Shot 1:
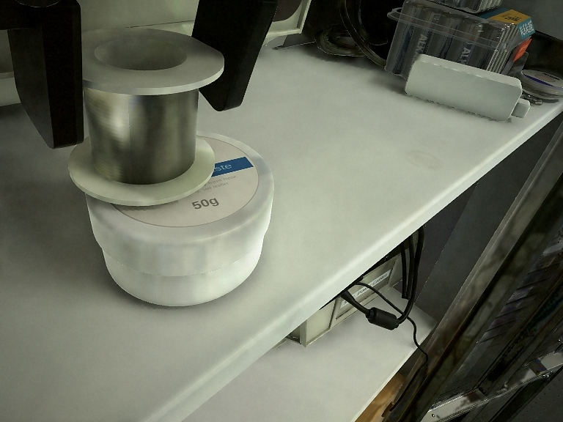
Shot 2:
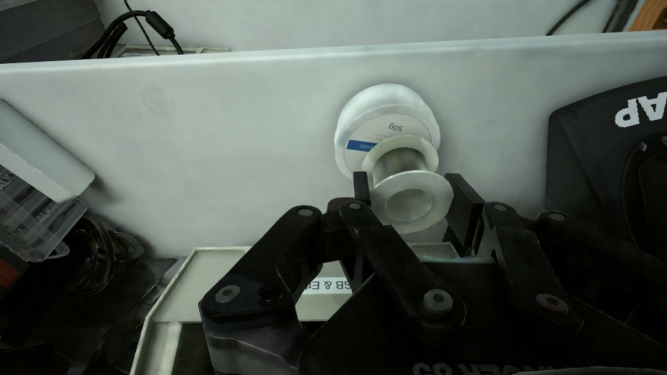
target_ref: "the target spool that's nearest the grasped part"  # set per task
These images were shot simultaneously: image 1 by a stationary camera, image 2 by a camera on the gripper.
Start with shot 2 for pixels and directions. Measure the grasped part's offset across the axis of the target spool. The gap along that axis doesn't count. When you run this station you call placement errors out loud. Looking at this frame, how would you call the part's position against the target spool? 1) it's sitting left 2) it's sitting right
2

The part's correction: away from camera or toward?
Toward the camera.

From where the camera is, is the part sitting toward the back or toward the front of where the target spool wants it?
back

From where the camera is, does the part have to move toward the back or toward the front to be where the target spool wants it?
front
